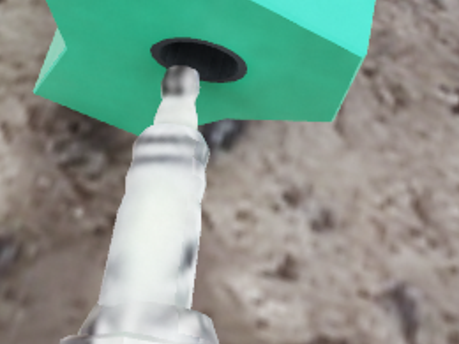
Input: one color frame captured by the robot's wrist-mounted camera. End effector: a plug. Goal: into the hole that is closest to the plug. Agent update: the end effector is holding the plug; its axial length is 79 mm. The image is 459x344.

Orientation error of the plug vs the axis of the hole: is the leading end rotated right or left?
left
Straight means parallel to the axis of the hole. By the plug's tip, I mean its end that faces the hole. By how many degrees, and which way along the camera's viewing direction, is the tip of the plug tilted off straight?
9° away from the camera
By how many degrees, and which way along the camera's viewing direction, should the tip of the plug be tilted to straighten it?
9° toward the camera
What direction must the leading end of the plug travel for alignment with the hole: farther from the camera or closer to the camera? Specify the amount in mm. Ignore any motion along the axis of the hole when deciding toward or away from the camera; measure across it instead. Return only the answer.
0.4 mm closer
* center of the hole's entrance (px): (198, 60)
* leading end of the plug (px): (181, 74)
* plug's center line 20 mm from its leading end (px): (162, 199)
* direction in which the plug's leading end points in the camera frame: [0.12, -0.83, 0.55]
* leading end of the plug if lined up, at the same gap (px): (194, 76)
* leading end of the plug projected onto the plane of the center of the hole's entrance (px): (186, 58)
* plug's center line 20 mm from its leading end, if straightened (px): (145, 202)
